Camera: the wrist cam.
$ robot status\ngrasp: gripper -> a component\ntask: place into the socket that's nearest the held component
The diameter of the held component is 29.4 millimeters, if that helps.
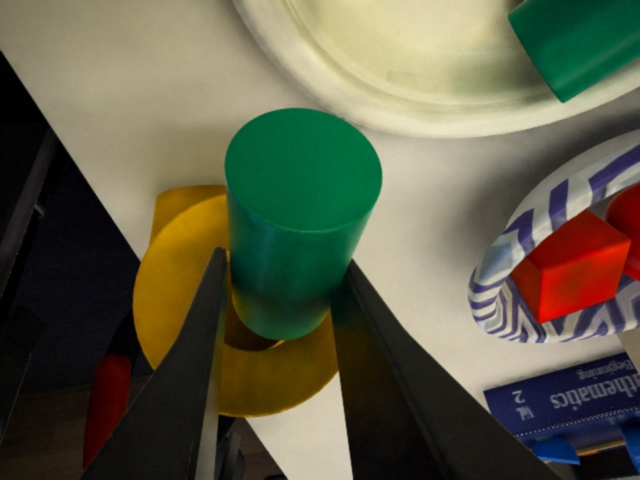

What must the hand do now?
Tilt the component's tail end 7 degrees right and 13 degrees down in the image, pivoting on its leading end. Shift the component 7.5 mm left. Then push it straight in.
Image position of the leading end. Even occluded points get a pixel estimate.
(282, 292)
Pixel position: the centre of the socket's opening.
(254, 296)
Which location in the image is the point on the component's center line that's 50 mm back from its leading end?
(300, 194)
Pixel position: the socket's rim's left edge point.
(199, 293)
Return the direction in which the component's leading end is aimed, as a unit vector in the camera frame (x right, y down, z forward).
[-0.14, 0.50, 0.86]
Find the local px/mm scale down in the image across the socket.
3.3
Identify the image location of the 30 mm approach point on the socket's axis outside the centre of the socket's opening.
(272, 275)
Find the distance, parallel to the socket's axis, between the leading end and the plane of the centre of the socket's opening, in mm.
Hard to tell from nearly end-on: roughly 0 to 7 mm. A look from the side would help.
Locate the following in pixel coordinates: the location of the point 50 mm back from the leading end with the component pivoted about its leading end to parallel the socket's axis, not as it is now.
(333, 247)
